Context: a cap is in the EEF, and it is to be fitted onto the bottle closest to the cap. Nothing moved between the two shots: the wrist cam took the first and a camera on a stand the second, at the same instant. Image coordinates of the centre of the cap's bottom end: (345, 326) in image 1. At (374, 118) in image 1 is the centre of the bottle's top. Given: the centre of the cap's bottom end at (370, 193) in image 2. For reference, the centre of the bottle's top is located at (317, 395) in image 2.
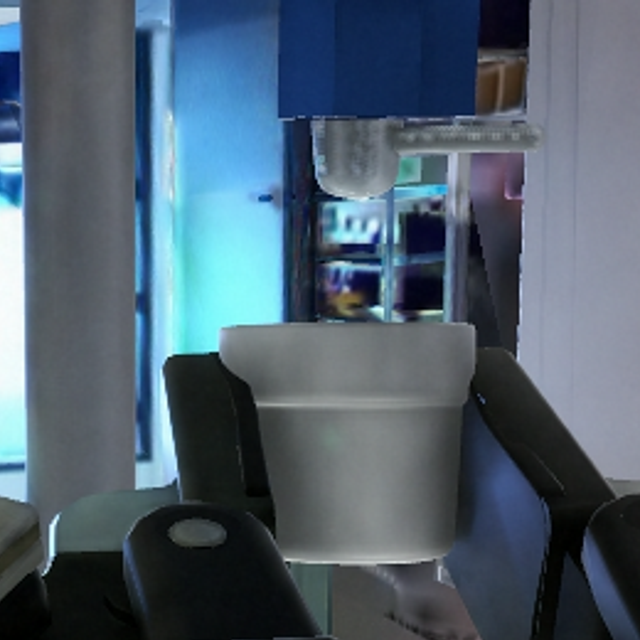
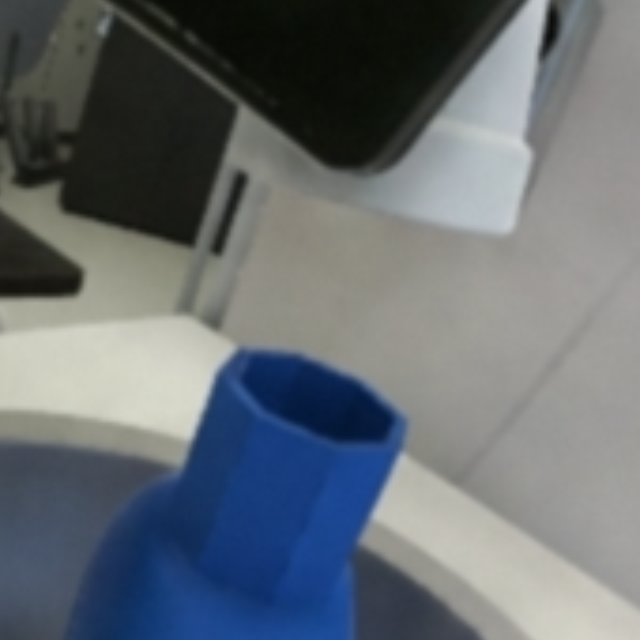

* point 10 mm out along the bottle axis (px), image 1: (372, 220)
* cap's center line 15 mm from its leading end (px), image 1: (344, 475)
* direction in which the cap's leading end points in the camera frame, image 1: [0.00, -1.00, -0.03]
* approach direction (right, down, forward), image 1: [-0.01, -0.99, -0.17]
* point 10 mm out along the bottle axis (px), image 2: (354, 303)
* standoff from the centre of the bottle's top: 21 mm
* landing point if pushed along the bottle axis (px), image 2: (291, 395)
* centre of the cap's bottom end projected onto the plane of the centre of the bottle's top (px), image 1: (348, 118)

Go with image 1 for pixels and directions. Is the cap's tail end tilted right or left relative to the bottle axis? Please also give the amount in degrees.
1 deg right

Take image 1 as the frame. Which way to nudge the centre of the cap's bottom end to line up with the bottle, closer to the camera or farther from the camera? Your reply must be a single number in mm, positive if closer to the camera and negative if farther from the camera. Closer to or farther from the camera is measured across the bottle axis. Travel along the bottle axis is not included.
-2

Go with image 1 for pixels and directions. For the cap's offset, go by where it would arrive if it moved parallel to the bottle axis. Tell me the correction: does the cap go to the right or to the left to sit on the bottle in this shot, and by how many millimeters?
To the right, 3 millimeters

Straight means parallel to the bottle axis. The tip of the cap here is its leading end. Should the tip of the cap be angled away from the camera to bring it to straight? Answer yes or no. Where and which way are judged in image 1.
no
